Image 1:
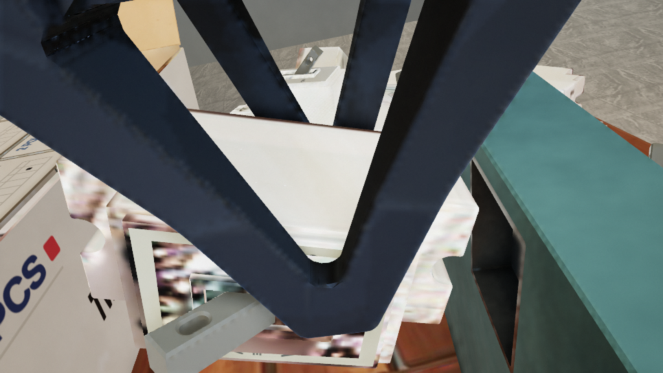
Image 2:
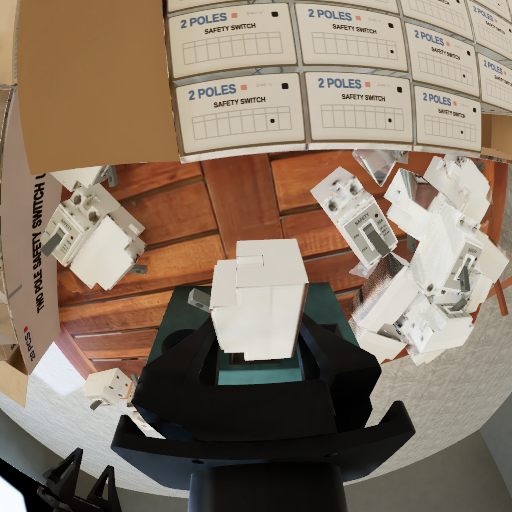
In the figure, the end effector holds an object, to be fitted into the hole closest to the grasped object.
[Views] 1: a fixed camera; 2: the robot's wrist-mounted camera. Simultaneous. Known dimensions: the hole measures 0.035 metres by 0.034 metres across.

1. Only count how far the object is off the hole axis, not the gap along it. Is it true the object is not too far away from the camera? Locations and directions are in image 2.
Yes
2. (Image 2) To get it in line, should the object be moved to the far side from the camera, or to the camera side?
To the far side from the camera, 2.4 mm.
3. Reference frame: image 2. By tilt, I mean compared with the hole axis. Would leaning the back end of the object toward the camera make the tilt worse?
Yes
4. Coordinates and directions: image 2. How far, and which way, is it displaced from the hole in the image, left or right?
9.7 mm right
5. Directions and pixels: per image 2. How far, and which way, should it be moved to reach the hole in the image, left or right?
9.7 mm left
